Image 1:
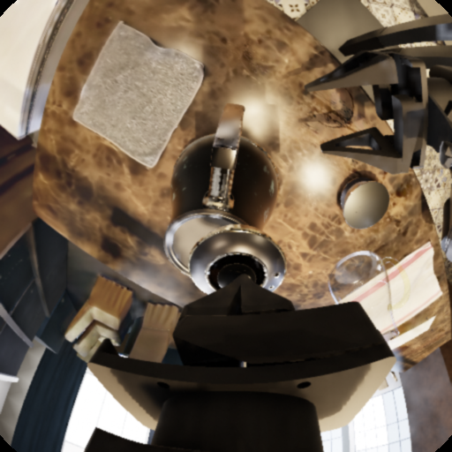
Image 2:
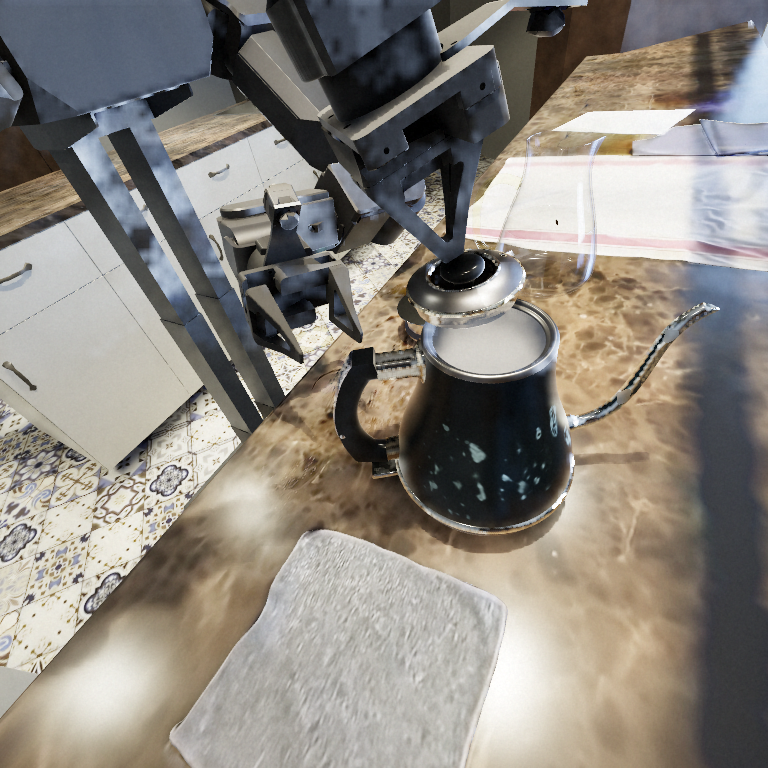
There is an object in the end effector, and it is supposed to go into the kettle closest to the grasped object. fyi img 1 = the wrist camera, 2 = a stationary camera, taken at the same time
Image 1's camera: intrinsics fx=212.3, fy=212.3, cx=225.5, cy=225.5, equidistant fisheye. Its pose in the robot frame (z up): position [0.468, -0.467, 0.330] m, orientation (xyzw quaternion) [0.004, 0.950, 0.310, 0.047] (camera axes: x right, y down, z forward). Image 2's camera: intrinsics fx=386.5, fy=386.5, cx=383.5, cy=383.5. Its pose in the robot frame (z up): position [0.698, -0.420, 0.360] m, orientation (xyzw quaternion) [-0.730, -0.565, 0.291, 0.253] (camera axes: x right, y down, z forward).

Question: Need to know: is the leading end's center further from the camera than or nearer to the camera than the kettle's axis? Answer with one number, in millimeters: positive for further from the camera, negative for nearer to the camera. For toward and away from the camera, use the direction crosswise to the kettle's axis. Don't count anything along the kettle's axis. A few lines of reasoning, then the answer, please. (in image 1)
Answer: Image 1: leading end at (237, 259), kettle at (210, 253)
Image 2: leading end at (465, 297), kettle at (487, 331)
Let g be the gap along the axis, d the offset away from image 1's camera, and s the offset to the right in image 1
s ≈ 24.4 mm
In image 1 it looks 0.2 mm out along the axis: 0.7 g + 0.71 d - 0.06 s = 0.2
In image 2 it looks -16.6 mm across the axis (right is positive): 0.96 d - 0.27 s = -16.6
Solving: g = 13.0 mm, d = -10.4 mm
Final answer: -10.4
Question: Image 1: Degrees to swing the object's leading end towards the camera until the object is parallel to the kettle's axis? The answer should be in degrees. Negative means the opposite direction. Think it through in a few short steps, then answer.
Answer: If it were straight, the object would be seen about 45° from end-on
It's seen about 39° from end-on
Its tail end leans 45 - 39 = 6° nearer to the camera, so its leading end points further from the camera
Final answer: 6
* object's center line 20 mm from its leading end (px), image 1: (236, 275)
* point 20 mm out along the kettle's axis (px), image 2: (489, 306)
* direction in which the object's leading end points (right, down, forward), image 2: [0.24, 0.68, 0.69]
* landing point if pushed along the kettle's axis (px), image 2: (465, 312)
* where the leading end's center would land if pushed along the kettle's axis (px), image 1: (238, 249)
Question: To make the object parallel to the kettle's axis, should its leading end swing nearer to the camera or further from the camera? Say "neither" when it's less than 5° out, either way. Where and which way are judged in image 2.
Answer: neither
